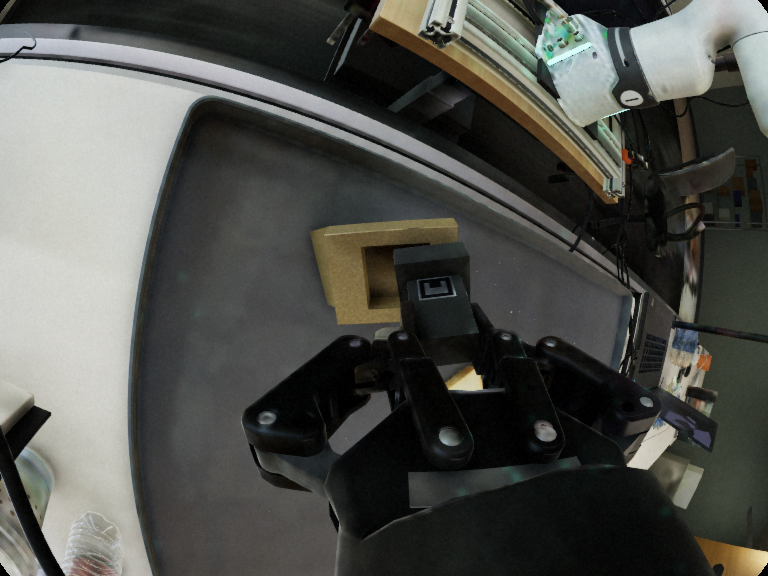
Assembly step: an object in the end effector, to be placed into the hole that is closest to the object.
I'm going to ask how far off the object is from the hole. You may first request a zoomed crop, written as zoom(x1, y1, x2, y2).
zoom(310, 180, 530, 400)
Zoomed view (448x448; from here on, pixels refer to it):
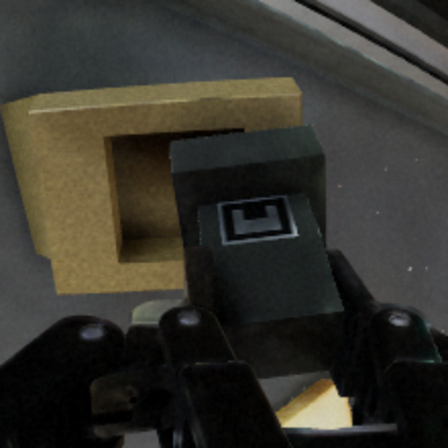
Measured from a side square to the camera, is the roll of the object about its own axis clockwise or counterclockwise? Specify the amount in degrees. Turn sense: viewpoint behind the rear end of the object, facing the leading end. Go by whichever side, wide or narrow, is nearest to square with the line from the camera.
5° clockwise
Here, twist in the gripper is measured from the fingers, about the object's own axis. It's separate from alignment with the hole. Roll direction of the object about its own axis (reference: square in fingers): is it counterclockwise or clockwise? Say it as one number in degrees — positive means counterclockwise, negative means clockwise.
10
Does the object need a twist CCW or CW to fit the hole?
It needs a 4° twist CW.
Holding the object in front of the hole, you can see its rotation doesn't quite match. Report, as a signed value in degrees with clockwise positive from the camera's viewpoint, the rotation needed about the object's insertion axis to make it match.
+4 degrees
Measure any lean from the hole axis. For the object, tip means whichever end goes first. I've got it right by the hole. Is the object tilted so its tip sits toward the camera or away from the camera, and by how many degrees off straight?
Tip toward the camera, 8°
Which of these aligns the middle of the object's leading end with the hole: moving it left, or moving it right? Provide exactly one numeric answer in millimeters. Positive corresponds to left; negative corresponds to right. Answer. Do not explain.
20.7
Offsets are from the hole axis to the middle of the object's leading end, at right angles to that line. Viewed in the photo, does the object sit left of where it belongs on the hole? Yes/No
No
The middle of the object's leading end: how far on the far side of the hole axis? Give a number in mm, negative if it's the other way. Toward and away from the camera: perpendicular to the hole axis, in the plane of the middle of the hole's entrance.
-2.6
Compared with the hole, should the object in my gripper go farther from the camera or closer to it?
It should go farther from the camera.
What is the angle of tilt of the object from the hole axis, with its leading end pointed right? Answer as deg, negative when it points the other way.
0
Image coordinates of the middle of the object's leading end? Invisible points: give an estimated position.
[247, 192]
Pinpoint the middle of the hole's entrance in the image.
[180, 198]
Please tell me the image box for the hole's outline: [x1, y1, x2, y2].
[103, 127, 252, 264]
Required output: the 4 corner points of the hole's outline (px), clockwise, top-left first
[103, 136], [249, 127], [252, 257], [118, 264]
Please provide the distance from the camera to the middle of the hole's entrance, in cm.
20.9 cm
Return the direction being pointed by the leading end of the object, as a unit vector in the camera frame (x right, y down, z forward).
[0.02, -0.56, 0.83]
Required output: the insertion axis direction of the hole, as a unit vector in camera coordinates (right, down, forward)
[0.04, -0.43, 0.90]
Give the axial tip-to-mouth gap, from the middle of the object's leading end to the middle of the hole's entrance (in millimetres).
6.6
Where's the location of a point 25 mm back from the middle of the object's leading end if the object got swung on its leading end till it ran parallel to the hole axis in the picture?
[255, 229]
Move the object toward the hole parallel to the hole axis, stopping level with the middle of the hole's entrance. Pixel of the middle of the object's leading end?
[245, 184]
